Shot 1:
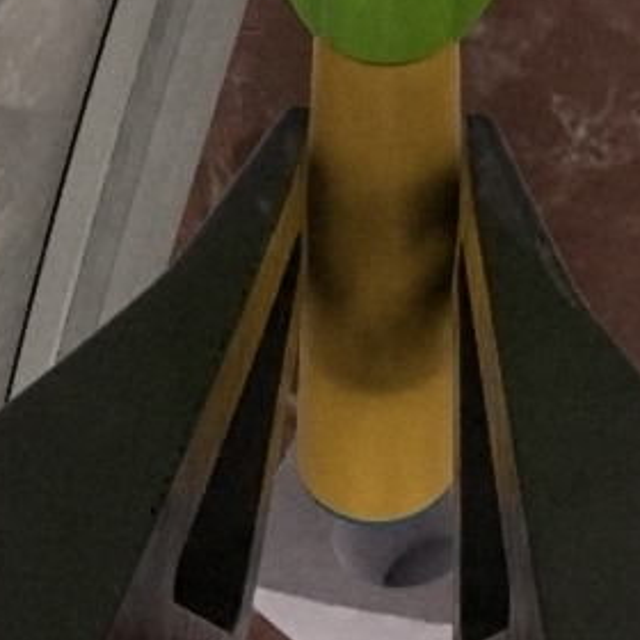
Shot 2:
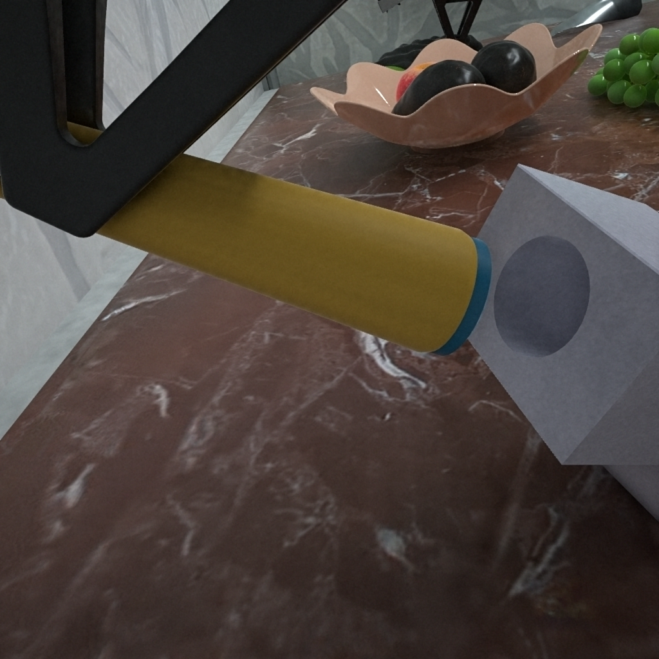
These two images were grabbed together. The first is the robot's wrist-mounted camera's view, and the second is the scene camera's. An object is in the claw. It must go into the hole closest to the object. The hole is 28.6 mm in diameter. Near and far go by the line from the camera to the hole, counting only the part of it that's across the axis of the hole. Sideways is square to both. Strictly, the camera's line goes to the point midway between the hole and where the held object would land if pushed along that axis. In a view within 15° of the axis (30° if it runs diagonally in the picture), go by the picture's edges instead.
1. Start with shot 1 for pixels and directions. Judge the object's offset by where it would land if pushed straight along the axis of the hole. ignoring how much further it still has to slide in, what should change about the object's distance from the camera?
make it closer
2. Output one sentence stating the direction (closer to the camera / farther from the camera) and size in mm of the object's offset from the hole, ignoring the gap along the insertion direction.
The object is 3.1 mm farther from the camera.
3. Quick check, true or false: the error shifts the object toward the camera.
False
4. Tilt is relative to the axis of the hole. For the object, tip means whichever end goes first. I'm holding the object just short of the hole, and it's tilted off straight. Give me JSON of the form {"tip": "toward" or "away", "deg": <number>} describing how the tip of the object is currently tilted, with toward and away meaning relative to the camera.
{"tip": "away", "deg": 10}
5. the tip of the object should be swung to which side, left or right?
right
